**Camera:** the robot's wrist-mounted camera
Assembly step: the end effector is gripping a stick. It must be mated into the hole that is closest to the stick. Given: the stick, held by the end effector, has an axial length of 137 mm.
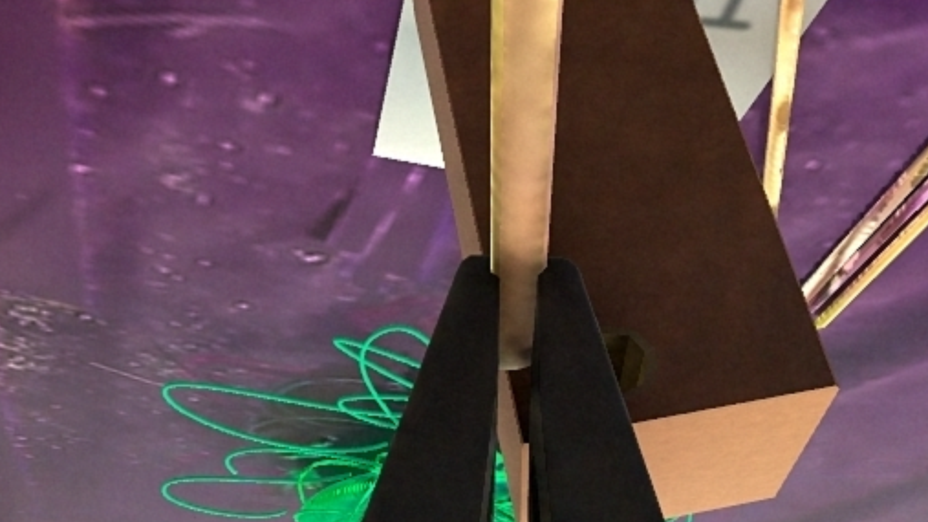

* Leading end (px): (515, 357)
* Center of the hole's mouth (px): (600, 365)
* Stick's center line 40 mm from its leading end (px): (524, 92)
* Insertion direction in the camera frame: [-0.03, 0.51, 0.86]
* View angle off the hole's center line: 27°
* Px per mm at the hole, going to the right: 9.8
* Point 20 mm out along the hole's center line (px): (616, 262)
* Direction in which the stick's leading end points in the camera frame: [-0.05, 0.50, 0.87]
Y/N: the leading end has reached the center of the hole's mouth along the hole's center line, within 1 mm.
No
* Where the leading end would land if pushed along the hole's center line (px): (515, 373)
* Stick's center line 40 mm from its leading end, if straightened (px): (516, 87)
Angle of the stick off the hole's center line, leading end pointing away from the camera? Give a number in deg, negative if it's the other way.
1
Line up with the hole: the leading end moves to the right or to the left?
Right
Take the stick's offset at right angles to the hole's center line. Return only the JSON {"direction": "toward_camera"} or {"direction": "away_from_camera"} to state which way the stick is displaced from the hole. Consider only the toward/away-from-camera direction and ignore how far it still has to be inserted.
{"direction": "toward_camera"}
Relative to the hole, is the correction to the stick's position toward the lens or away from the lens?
Away from the lens
